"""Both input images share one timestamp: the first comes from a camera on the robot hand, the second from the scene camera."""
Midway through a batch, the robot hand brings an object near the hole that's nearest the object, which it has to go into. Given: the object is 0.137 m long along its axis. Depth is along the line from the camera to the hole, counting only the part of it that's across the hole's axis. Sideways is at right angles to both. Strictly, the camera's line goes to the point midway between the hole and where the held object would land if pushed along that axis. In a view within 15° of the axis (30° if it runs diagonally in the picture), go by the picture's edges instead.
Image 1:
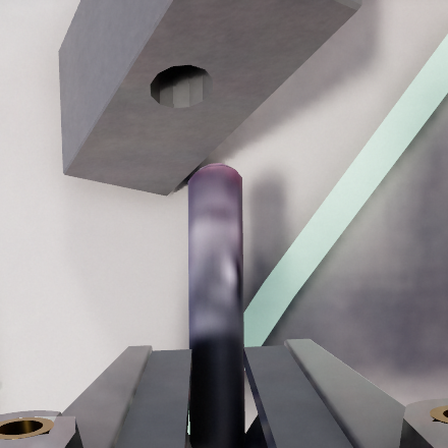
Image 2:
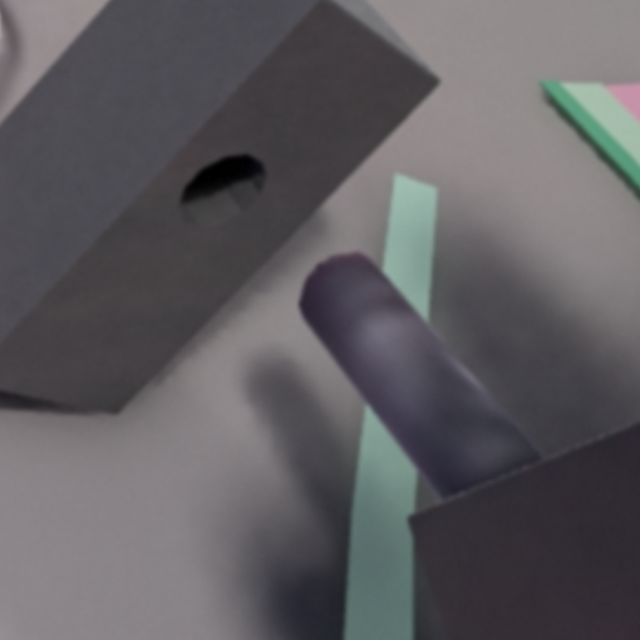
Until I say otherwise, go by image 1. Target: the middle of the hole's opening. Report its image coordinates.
(181, 87)
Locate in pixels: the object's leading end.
(215, 175)
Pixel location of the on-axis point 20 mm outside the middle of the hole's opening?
(183, 191)
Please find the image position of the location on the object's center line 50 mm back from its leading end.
(215, 421)
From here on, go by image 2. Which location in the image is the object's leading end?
(330, 278)
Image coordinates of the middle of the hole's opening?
(223, 191)
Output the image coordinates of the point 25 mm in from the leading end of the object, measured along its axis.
(451, 431)
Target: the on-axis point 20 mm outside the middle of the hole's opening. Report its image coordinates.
(294, 304)
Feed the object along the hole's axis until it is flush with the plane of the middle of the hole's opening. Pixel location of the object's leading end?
(265, 182)
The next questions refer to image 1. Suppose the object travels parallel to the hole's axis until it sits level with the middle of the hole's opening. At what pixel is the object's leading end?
(213, 82)
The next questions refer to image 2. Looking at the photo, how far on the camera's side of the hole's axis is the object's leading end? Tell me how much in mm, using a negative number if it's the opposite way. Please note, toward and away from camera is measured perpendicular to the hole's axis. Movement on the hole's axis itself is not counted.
-3.6
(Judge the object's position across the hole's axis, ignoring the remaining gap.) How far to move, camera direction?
3.6 mm toward the camera.
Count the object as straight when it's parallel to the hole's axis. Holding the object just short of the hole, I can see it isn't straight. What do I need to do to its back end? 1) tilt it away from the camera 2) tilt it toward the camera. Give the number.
1
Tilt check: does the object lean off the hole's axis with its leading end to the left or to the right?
left
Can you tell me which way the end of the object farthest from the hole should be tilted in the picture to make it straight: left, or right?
Left
